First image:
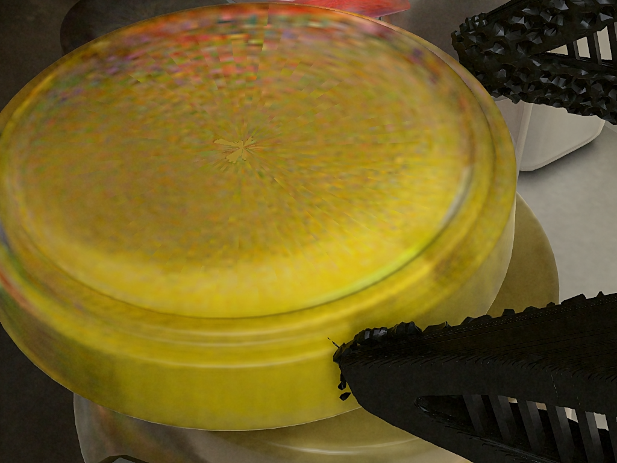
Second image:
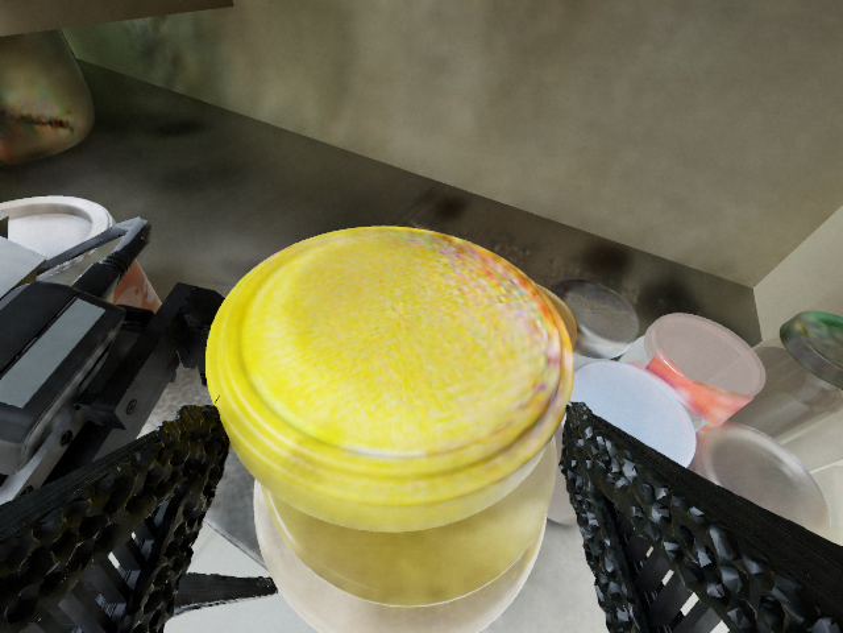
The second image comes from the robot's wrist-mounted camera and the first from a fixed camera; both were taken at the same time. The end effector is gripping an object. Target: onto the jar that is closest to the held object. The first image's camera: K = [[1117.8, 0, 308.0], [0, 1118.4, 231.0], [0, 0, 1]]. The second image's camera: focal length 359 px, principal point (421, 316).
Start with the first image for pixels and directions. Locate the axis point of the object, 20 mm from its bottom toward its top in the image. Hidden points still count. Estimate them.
(242, 147)

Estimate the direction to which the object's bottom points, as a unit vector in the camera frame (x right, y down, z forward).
[0.03, 0.71, 0.71]

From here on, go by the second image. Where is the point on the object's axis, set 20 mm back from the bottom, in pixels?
(399, 314)

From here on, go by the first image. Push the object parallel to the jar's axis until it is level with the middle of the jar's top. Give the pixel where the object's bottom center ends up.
(249, 256)

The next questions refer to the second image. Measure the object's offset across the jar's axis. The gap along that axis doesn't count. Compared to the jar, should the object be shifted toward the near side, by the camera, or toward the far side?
Toward the near side, 16.8 mm.

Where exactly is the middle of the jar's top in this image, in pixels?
(409, 413)

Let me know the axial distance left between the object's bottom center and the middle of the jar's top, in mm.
14.3 mm

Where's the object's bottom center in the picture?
(396, 352)

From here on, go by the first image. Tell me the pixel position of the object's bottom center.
(248, 214)

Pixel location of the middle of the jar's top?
(326, 258)

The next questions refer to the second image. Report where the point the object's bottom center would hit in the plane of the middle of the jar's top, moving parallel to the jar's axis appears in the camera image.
(395, 373)

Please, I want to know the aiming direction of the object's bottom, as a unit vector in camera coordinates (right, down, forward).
[-0.09, 0.71, 0.70]

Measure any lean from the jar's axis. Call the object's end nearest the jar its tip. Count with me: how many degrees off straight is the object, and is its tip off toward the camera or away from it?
3.7 degrees, toward the camera.

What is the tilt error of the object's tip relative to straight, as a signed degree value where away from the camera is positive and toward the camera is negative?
-3.7°

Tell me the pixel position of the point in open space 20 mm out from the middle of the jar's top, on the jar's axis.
(412, 385)

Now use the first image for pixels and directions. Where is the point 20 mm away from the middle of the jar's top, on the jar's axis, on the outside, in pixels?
(329, 198)

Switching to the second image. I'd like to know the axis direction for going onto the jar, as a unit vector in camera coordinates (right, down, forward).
[-0.08, 0.66, 0.74]

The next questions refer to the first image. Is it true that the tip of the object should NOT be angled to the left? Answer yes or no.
no

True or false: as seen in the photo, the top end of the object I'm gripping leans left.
True
